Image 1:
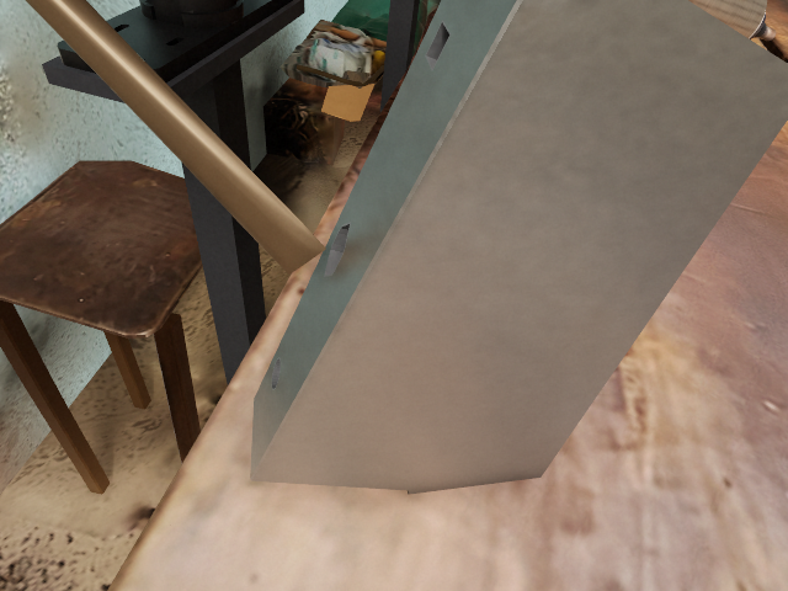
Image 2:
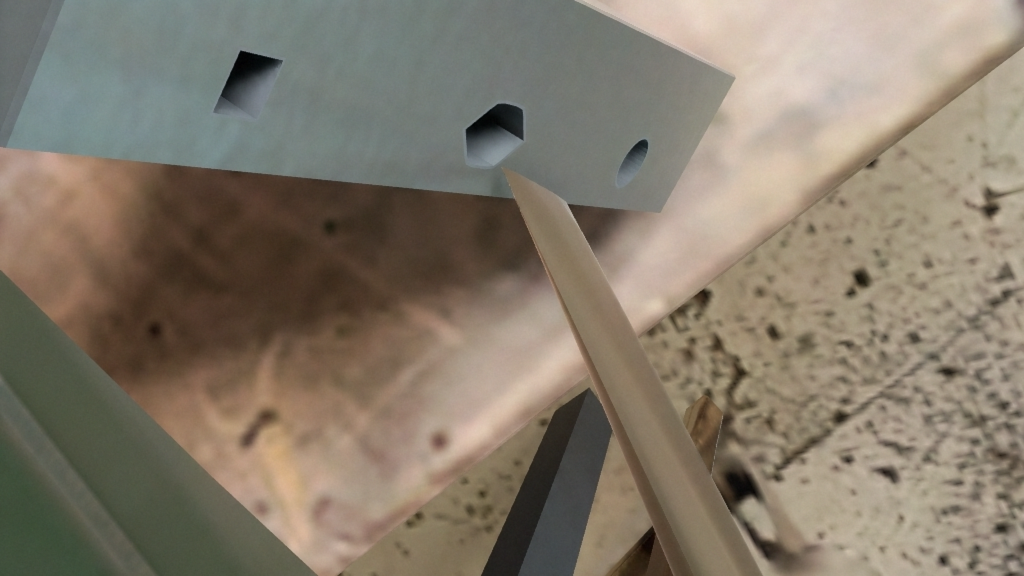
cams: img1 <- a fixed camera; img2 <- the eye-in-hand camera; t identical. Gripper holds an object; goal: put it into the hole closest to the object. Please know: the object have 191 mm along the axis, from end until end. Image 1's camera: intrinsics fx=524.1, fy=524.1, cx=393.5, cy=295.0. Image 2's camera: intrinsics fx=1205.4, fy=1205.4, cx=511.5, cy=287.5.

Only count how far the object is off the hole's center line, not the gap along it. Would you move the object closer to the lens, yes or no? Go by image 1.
Yes

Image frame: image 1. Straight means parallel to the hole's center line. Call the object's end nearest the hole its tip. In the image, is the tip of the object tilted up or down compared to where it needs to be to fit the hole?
down

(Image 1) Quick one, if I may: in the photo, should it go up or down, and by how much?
Up, 4.3 mm
